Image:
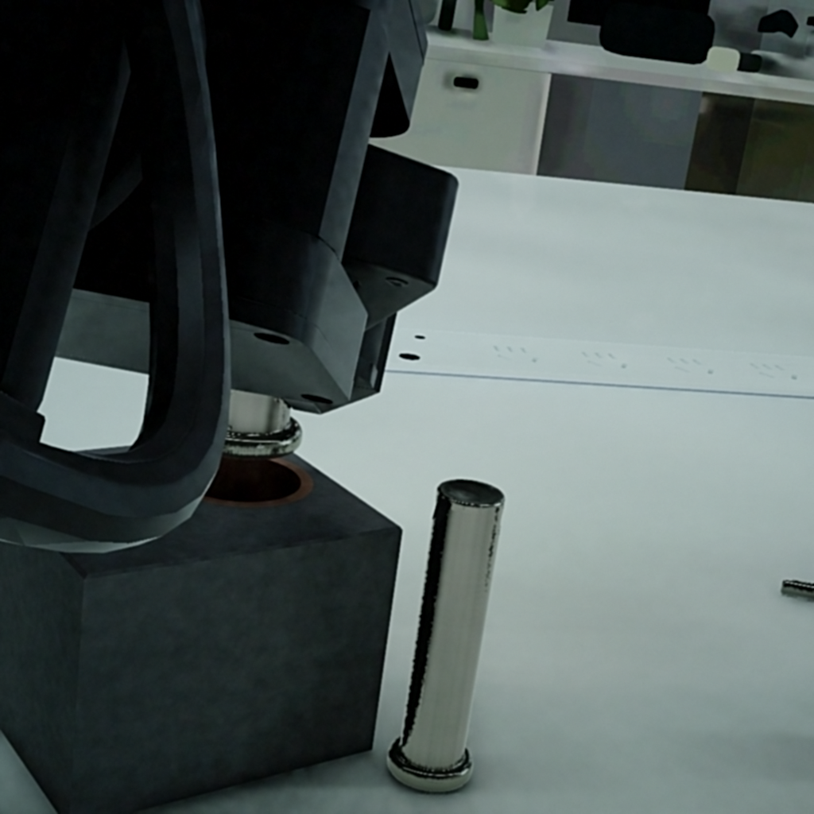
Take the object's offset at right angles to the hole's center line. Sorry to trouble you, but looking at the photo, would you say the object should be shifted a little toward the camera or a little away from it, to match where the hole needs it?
away
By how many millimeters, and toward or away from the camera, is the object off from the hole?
2 mm toward the camera.
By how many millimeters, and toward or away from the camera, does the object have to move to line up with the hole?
2 mm away from the camera.
